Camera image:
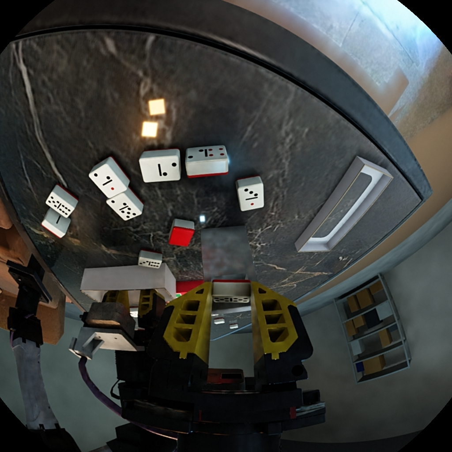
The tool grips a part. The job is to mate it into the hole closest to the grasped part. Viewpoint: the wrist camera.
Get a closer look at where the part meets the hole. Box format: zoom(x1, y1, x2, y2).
zoom(180, 260, 280, 360)
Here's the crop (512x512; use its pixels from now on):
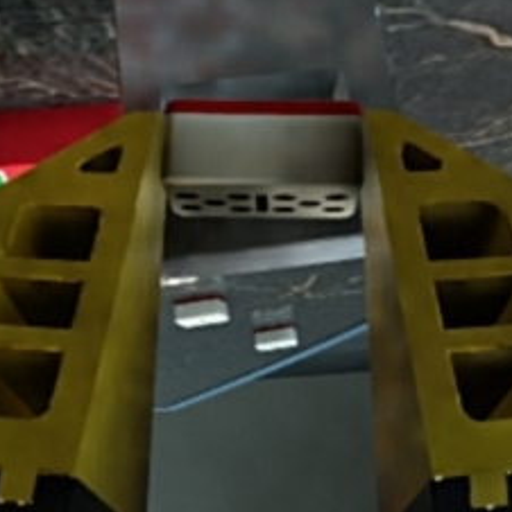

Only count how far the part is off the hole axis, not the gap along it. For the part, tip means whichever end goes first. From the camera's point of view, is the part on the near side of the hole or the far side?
The near side.

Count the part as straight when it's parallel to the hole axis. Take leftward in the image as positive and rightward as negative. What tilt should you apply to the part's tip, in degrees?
3.2°

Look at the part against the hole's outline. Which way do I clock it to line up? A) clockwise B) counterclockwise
B

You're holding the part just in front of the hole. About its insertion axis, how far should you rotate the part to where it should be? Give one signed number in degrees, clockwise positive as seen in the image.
-9.0°

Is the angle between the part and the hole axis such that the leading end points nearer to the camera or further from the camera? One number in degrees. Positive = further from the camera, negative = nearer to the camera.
4.5

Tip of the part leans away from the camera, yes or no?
Yes

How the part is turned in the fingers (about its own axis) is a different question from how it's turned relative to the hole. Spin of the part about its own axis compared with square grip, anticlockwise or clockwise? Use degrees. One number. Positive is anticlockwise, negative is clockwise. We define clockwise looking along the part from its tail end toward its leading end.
-0.9
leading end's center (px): (263, 180)
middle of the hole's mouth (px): (258, 120)
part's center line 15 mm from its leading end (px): (262, 154)
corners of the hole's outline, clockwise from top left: (159, 85), (342, 66), (360, 155), (169, 177)
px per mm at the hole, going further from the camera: 5.1
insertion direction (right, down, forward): [-0.03, 0.63, 0.78]
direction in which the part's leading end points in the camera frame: [0.04, 0.58, 0.82]
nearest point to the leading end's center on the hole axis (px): (261, 98)
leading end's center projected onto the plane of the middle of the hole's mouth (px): (260, 199)
